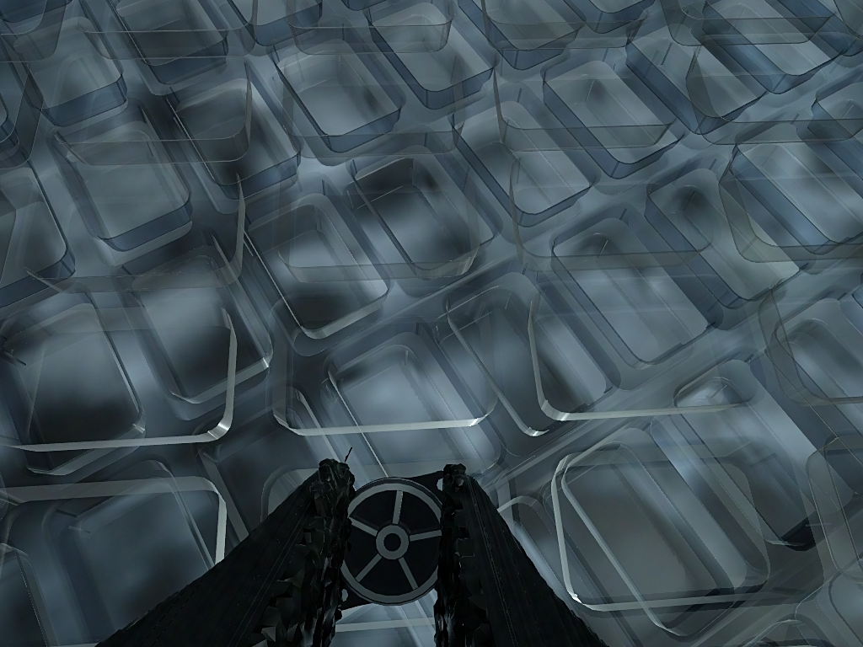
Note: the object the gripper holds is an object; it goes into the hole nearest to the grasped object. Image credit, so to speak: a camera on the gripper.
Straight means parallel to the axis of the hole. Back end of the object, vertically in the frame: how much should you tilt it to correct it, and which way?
12.4°, up
